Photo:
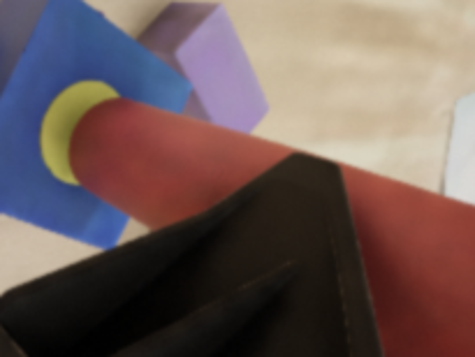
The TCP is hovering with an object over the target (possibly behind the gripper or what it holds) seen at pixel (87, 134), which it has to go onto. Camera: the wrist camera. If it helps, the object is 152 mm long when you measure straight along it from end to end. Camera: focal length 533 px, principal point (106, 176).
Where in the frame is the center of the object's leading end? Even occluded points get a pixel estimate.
(113, 146)
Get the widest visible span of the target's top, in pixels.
106
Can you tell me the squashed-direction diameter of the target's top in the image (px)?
85
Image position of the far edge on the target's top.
(125, 149)
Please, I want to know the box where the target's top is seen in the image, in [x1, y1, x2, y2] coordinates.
[41, 80, 129, 184]
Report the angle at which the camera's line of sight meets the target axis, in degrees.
36
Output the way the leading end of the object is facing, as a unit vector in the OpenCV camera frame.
[-0.52, -0.29, 0.80]
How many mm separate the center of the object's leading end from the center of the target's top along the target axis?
3 mm
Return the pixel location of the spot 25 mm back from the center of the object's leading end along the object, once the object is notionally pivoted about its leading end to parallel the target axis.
(156, 164)
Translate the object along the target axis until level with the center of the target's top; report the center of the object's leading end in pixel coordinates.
(108, 144)
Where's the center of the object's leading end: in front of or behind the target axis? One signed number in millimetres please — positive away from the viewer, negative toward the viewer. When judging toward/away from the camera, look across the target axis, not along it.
11
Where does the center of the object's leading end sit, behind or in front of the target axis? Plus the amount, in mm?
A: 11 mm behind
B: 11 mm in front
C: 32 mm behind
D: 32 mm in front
A
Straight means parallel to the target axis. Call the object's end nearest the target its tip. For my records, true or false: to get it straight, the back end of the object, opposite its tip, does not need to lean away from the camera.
False
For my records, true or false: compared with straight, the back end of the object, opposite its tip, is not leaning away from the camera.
True
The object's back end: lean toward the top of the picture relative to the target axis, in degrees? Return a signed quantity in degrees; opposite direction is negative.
-2
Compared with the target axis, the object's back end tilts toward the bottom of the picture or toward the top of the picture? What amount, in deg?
2° down
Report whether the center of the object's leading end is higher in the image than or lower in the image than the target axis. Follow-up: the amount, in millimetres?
1 mm lower
